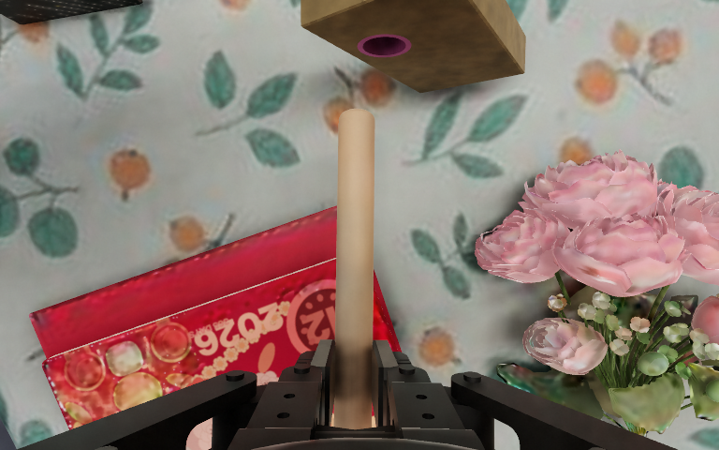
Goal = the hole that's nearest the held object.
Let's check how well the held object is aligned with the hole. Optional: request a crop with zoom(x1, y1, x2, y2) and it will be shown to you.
zoom(200, 0, 530, 330)
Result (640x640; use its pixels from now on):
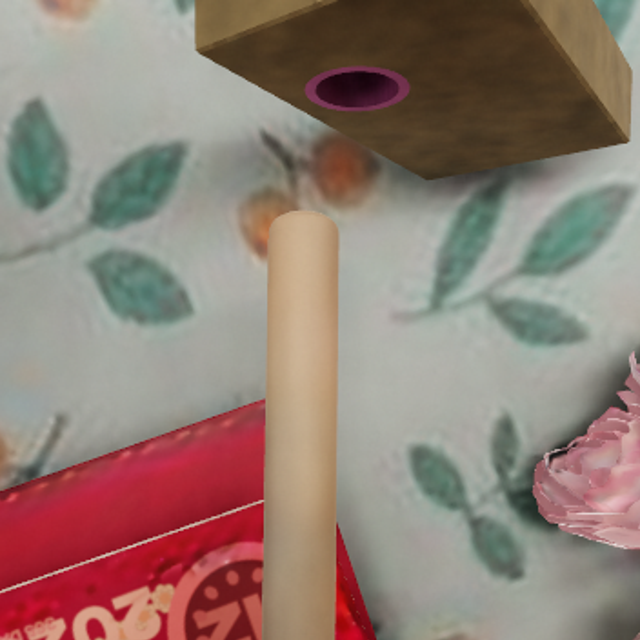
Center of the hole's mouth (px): (357, 90)
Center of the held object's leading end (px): (304, 214)
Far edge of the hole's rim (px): (355, 107)
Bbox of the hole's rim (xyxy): [315, 71, 399, 107]
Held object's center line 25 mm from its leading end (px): (302, 328)
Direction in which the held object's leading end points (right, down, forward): [0.01, -1.00, 0.06]
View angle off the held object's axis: 69°
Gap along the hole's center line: 30.7 mm
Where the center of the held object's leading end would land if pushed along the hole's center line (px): (304, 69)
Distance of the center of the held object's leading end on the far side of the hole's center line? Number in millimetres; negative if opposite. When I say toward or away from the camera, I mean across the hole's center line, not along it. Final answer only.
-10.6
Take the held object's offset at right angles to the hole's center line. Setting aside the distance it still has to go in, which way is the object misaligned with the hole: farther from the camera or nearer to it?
Nearer
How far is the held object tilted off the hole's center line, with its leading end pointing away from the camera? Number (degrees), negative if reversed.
7
